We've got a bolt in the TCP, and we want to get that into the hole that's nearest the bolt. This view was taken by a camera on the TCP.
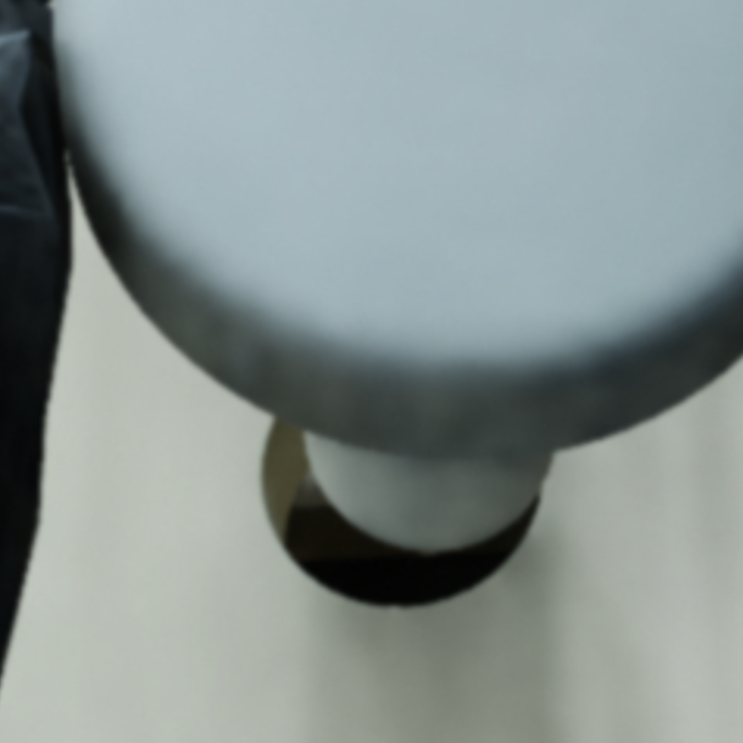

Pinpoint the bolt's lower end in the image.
(429, 431)
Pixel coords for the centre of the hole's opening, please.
(401, 470)
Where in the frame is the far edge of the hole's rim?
(373, 341)
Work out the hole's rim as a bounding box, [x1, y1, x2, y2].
[261, 340, 543, 606]
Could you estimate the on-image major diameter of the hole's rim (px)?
283 px
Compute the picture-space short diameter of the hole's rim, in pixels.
265 px
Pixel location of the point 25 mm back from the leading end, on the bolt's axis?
(443, 263)
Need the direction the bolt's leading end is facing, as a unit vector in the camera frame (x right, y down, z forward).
[0.01, 0.46, 0.89]
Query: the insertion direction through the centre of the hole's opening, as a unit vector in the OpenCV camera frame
[0.11, 0.50, 0.86]
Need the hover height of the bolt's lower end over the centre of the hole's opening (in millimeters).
11 mm
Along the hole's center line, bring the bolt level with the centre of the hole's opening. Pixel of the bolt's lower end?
(444, 503)
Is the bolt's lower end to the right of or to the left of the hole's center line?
Right
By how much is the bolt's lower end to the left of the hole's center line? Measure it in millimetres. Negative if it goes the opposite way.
-2
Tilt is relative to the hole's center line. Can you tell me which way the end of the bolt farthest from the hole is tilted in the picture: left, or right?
Right
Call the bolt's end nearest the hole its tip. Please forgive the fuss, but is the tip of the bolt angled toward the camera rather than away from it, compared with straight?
No
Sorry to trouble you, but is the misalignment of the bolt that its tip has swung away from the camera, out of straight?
Yes
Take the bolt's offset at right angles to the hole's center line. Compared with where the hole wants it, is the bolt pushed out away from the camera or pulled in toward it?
Pulled in
